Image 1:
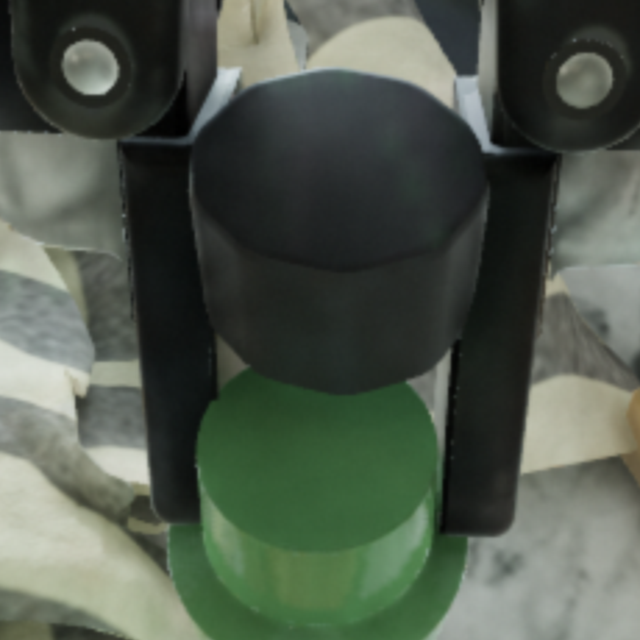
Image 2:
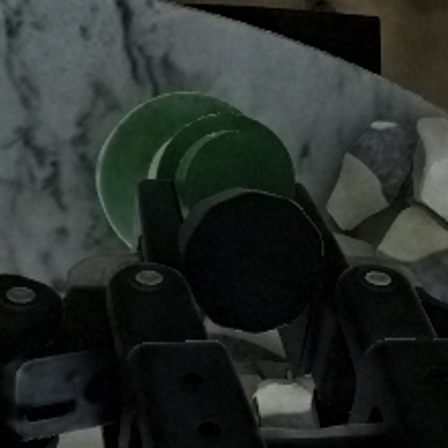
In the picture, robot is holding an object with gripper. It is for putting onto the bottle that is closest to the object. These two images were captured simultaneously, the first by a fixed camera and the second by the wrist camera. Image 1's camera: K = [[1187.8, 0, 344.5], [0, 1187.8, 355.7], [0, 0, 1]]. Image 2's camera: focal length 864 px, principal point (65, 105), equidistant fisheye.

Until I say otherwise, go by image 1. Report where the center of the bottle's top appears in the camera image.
(317, 443)

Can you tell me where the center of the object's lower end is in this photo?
(338, 289)

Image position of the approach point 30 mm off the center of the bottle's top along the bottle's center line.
(317, 184)

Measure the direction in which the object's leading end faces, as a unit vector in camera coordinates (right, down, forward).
[-0.02, 0.61, 0.79]

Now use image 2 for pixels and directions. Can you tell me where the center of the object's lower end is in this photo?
(238, 254)

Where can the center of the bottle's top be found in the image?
(240, 186)

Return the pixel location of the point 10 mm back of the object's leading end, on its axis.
(249, 261)

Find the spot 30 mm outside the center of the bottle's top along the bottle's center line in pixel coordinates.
(277, 191)

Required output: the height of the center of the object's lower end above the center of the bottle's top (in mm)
6 mm

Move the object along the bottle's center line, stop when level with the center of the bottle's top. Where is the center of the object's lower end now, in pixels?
(232, 250)

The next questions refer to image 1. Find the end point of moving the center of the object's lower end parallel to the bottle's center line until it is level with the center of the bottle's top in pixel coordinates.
(337, 335)

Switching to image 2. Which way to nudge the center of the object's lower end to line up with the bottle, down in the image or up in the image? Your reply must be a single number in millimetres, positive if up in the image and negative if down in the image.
11

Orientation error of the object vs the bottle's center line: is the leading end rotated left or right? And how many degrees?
0°

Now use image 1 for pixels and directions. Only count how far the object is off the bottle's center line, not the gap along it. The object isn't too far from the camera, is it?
Yes, it is.

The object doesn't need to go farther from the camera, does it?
No, it doesn't.
